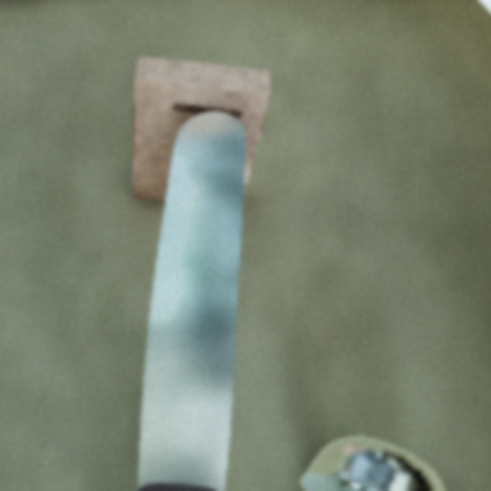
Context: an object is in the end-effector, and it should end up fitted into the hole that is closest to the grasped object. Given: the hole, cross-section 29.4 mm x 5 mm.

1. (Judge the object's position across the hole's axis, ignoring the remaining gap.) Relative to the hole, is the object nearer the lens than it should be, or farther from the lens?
Nearer

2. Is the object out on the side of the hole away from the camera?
No

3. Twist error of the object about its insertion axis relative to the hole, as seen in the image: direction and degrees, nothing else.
counterclockwise 14°

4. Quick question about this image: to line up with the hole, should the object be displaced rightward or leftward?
It should be displaced leftward.

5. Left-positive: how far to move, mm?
2 mm

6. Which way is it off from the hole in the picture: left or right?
Right
